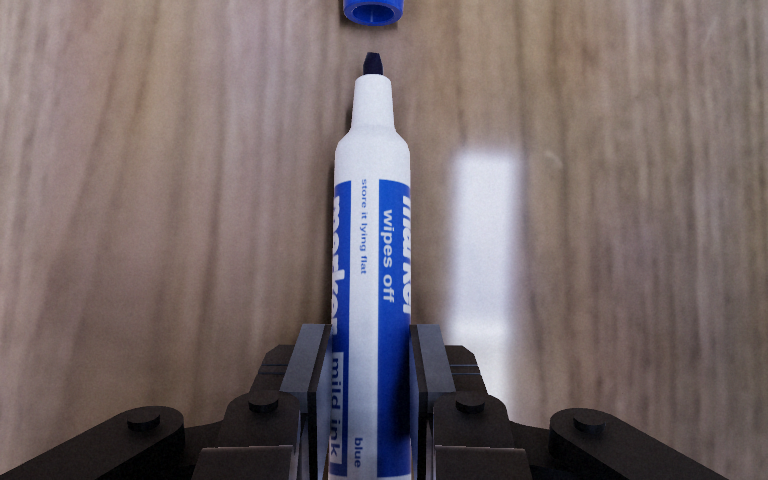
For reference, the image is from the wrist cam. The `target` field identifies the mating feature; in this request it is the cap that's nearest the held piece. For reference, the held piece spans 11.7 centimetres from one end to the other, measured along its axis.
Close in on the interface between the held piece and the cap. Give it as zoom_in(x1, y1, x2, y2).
zoom_in(250, 0, 500, 250)
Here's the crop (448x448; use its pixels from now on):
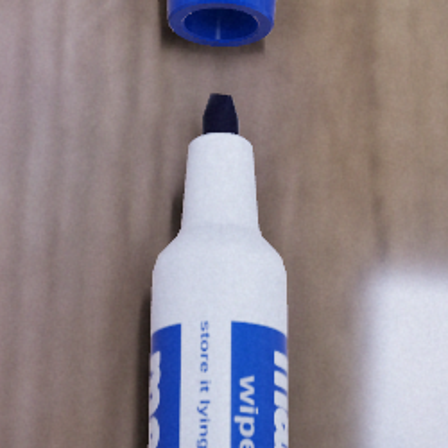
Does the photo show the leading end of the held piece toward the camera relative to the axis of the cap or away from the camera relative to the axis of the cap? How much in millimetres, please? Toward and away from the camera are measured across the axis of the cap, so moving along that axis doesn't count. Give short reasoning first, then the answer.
Leading end at [217, 89], cap at [220, 25]
Gap along the axis ≈ 11.4 mm
Pushed straight in, it lands at [219, 11]
Its miss has a component of 14.3 px toward the camera
Scale that way ≈ 3.09 px/mm
Offset = 14.3 / 3.09 = 4.6 mm
=> toward, 4.6 mm
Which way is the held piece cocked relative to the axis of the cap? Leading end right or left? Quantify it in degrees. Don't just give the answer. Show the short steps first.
Leading end at [217, 89]
30 mm back along its center line: [215, 295]
If it were straight, that would be at [210, 301]
The difference has a component of 4.5 px right
At about 7.38 px/mm, that's 4.5 / 7.38 = 0.6 mm
Its back end leans asin(0.6 / 30) = 1° that way, so its leading end points left
=> left, 1 deg
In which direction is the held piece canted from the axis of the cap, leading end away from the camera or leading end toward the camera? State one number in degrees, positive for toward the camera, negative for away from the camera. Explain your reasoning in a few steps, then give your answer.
If it were straight, the held piece would be seen about 68° from end-on
It's seen about 63° from end-on
Its back end leans 68 - 63 = 5° toward the camera, so its leading end points away from the camera
=> -5
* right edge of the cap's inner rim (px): [257, 26]
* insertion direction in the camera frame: [0.03, -0.99, 0.11]
